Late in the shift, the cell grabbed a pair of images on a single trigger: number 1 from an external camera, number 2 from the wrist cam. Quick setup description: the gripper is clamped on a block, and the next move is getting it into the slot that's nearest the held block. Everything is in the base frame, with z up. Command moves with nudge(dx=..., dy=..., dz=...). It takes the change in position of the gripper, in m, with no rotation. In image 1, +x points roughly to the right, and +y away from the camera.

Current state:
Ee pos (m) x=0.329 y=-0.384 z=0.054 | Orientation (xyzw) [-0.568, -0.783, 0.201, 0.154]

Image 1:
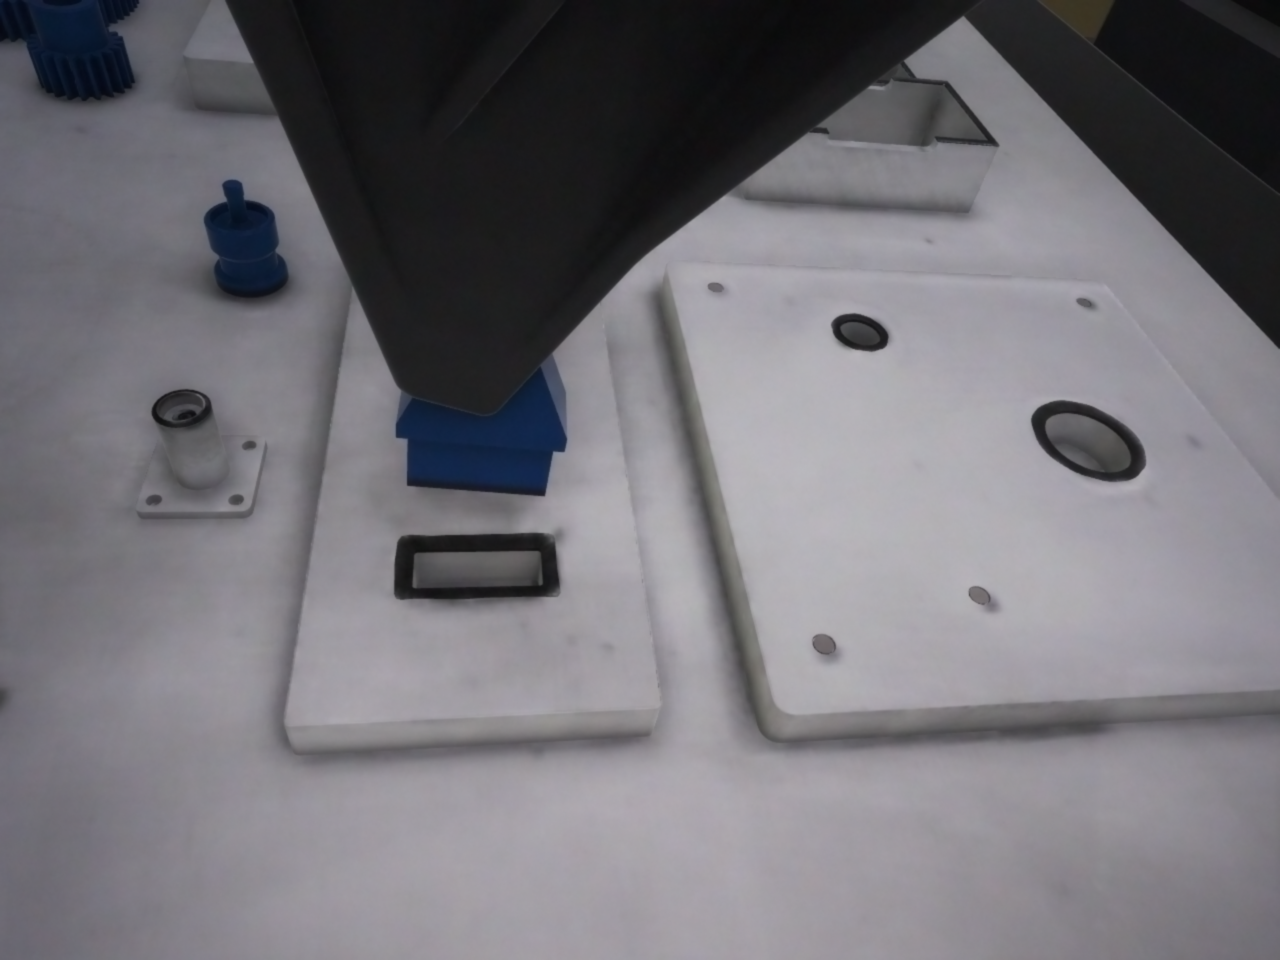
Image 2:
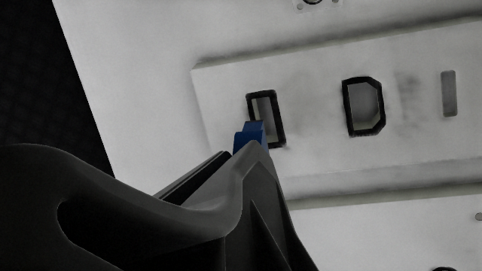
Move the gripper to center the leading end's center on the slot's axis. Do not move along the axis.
nudge(dx=0.000, dy=-0.001, dz=0.000)
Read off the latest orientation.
[-0.568, -0.783, 0.201, 0.154]
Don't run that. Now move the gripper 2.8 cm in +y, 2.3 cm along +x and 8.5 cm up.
nudge(dx=0.023, dy=0.028, dz=0.085)
